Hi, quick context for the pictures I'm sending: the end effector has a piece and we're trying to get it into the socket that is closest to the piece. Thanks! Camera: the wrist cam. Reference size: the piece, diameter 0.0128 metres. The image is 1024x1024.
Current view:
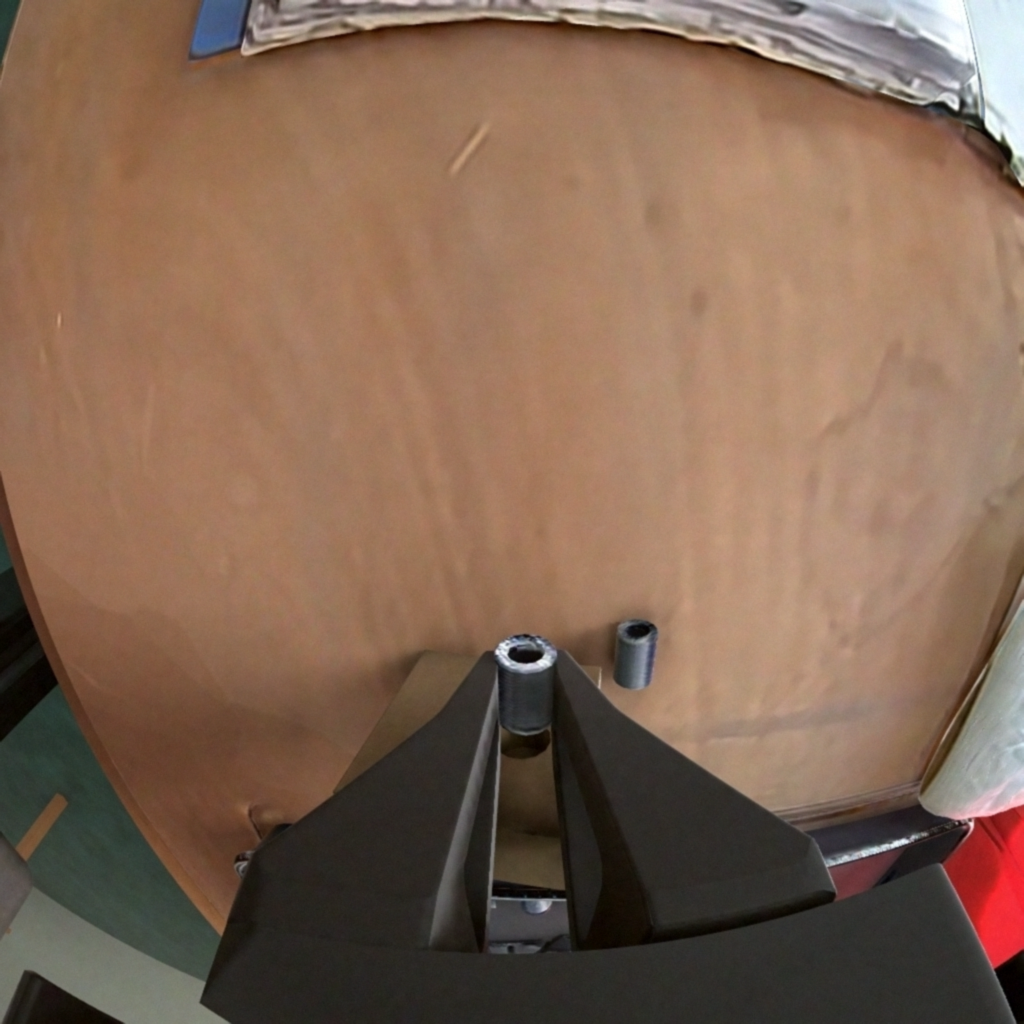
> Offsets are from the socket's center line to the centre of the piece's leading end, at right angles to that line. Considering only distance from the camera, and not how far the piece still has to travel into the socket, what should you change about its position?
Move it farther from the camera

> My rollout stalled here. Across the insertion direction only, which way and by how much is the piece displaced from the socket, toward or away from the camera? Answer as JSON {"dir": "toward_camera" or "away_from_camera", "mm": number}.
{"dir": "toward_camera", "mm": 9.0}

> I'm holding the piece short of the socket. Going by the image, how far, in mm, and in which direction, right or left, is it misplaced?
1.2 mm, right

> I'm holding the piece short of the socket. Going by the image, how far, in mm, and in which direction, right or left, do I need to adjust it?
1.2 mm, left

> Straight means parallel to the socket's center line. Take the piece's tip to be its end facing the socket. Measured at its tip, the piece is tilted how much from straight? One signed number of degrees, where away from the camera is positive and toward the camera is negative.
+3°

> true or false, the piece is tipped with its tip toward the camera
false

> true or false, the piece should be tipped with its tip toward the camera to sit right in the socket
true

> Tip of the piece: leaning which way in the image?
Left

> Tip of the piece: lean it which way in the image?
Right

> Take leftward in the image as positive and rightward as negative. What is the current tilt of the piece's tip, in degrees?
2°
